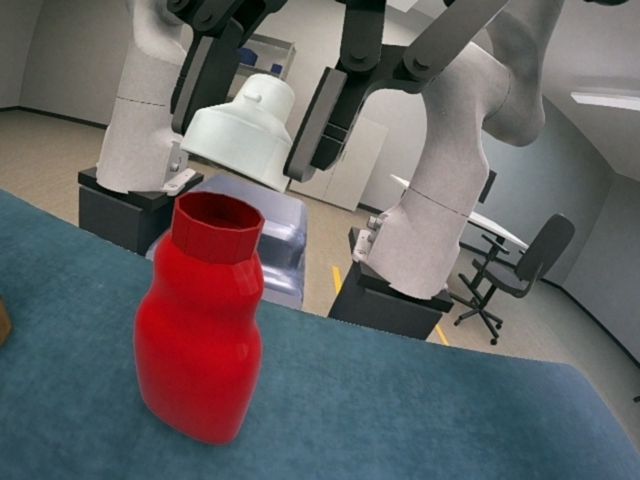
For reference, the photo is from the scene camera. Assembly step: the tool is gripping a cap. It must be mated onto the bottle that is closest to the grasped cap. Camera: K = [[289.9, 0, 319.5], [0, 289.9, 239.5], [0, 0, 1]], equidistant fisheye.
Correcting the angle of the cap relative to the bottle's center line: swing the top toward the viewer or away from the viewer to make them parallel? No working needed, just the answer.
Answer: toward
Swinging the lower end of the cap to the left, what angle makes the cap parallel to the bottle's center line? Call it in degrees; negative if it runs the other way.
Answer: -9
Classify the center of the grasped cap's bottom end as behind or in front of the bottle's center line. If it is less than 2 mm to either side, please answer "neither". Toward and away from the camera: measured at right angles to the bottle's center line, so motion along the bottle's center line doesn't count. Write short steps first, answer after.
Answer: Lower end at x=230, y=170, bottle at x=220, y=208
Gap along the axis ≈ 15.3 mm
Pushed straight on, it lands at x=221, y=209
Its miss has a component of 0.2 px toward the viewer
Scale that way ≈ 0.98 px/mm
Offset = 0.2 / 0.98 = 0.2 mm
Final answer: neither
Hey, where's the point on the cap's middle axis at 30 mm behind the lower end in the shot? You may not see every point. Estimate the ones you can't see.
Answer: x=266, y=98
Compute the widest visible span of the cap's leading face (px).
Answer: 113 px
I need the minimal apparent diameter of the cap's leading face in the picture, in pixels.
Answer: 4 px
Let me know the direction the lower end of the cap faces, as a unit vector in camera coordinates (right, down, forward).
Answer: [-0.41, 0.91, 0.06]
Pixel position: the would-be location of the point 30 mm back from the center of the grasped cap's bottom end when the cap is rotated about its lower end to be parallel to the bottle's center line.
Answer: x=256, y=90
